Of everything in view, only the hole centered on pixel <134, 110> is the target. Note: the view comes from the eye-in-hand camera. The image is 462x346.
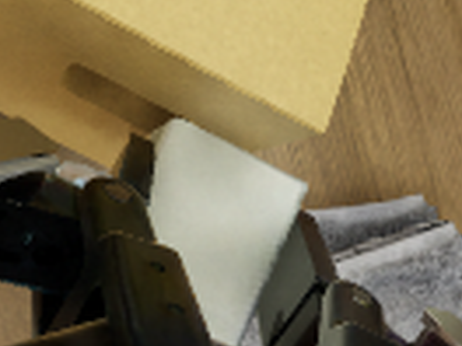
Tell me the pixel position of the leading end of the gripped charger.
(229, 153)
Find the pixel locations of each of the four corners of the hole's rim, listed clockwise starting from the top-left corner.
(74, 60), (224, 139), (185, 152), (53, 84)
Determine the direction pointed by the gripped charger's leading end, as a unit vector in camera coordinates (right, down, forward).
[0.39, -0.84, 0.37]
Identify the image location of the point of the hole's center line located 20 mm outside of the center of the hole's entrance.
(101, 183)
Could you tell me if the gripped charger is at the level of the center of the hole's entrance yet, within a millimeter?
yes
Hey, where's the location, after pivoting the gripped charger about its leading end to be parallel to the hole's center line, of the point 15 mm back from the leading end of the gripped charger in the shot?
(207, 208)
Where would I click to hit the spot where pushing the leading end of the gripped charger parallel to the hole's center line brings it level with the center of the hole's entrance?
(229, 152)
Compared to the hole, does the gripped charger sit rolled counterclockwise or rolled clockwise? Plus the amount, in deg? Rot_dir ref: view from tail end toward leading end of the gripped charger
0 degrees
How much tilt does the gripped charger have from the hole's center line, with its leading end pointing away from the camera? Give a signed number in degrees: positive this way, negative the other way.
-1
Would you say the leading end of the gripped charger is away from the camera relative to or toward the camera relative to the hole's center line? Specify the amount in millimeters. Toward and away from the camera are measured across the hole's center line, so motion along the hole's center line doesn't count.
Hard to tell from this view: somewhere between 0 mm and 13 mm away. A closer look or another angle would help.
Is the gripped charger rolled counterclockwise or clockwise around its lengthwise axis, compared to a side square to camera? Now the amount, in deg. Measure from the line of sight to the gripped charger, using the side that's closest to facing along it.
clockwise, 20 degrees
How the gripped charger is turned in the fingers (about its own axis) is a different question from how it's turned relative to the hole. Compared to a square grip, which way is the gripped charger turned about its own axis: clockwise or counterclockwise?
clockwise
